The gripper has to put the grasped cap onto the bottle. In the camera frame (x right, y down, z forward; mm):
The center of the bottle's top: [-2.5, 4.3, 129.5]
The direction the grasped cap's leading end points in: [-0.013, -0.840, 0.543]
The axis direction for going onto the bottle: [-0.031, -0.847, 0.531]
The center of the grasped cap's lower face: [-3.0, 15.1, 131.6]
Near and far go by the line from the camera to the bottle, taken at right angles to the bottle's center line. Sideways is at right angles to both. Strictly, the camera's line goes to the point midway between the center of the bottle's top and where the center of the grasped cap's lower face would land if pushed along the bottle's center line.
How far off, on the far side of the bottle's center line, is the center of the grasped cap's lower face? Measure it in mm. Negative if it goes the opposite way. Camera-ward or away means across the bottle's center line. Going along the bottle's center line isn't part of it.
7.6
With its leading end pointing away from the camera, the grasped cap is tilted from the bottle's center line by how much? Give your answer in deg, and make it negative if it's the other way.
1
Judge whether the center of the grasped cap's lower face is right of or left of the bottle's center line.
Left
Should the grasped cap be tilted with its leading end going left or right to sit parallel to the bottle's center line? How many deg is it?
Left, 1°
